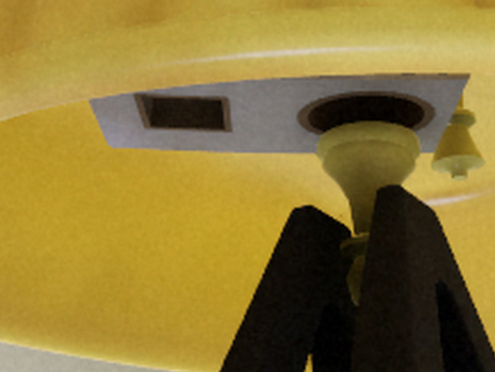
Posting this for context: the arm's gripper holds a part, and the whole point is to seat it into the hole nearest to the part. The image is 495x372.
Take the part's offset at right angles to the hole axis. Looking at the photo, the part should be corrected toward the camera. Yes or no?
Yes
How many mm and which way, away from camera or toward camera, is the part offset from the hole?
4.4 mm away from the camera.
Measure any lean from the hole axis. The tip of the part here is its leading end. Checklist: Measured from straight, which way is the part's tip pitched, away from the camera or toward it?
The tip is pitched 6° away from the camera.
